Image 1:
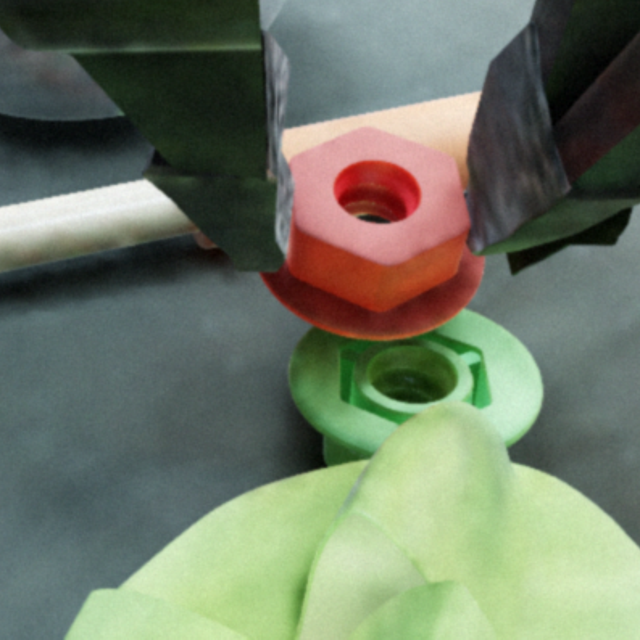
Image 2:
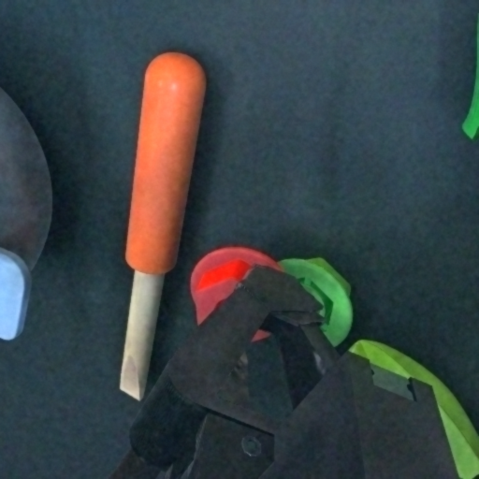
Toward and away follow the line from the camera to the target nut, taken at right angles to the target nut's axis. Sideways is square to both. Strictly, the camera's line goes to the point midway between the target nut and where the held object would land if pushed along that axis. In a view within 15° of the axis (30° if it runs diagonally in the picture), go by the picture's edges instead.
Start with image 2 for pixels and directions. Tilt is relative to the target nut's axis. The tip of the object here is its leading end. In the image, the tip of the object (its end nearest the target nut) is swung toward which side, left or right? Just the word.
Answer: left
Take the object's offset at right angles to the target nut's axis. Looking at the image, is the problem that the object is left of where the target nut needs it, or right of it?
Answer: It's left of it.
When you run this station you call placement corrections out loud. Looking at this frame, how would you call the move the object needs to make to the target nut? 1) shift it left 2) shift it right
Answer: 2
